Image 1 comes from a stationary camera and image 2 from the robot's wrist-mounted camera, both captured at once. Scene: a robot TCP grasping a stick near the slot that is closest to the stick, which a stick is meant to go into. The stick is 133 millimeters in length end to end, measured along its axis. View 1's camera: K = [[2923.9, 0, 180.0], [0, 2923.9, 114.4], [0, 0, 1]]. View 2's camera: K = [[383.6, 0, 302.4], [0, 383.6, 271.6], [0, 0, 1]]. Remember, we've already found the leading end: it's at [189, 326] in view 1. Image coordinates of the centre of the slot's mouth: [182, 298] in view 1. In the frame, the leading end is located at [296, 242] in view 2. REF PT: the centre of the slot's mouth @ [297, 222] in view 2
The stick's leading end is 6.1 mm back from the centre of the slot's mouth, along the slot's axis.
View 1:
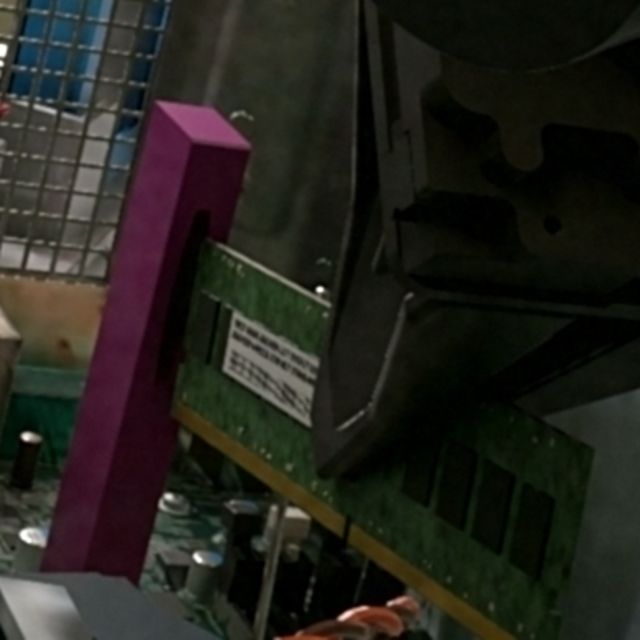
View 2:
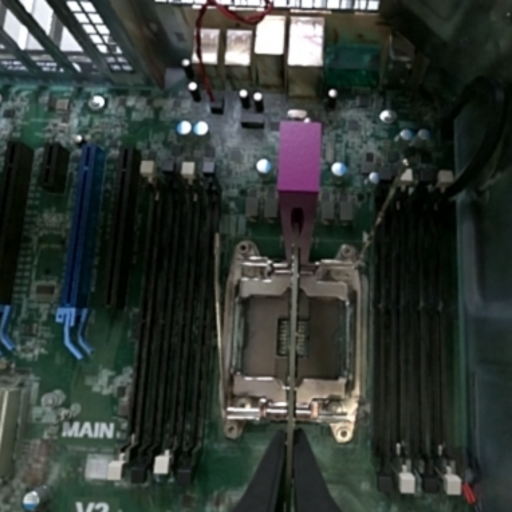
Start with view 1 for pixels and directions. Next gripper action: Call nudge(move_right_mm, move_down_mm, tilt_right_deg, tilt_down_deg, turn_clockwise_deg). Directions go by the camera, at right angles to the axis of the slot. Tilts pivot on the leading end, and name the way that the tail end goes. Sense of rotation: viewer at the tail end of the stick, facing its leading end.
nudge(0.7, -2.6, -3, 9, 0)
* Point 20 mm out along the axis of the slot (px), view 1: [220, 344]
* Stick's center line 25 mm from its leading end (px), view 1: [246, 362]
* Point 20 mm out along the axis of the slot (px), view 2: [295, 281]
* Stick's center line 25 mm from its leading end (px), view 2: [294, 313]
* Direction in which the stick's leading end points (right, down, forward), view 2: [0.02, -0.95, 0.32]
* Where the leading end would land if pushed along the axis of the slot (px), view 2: [297, 225]
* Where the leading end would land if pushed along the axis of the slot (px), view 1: [178, 313]
